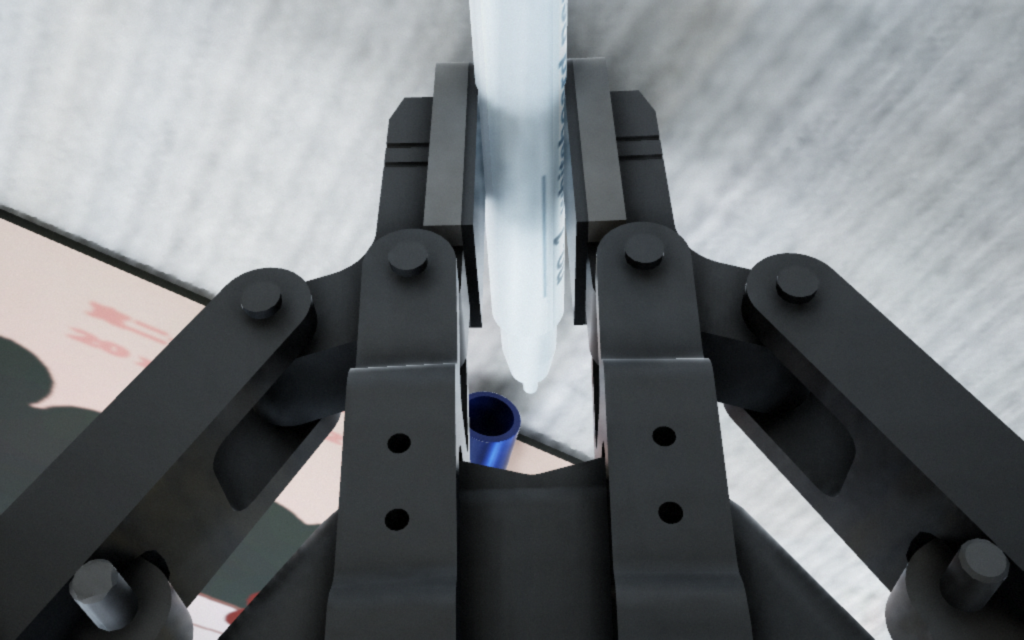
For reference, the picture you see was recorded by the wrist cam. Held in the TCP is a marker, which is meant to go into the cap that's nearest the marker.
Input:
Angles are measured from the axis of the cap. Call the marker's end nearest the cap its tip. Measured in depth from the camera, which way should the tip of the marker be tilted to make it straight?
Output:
Toward the camera
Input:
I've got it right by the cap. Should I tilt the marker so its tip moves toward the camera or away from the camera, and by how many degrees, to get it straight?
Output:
Tip toward the camera, 10.9°
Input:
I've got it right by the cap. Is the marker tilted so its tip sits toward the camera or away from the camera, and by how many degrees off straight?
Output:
Tip away from the camera, 10.9°
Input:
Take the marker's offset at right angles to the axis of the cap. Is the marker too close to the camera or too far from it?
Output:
Too close
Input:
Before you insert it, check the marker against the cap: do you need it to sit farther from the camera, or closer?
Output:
Farther
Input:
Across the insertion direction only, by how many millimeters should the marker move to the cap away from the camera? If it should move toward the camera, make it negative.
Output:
+2.2 mm
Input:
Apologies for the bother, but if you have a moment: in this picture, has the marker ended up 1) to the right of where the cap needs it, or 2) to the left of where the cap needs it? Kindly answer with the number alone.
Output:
1
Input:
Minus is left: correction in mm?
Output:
-7.0 mm
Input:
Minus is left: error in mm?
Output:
7.0 mm
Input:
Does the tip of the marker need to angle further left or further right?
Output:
Further left
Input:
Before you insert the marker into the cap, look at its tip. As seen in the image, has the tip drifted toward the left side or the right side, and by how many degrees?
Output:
The right side, 11.0 degrees
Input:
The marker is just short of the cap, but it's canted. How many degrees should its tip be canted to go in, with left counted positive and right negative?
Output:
+11.0°
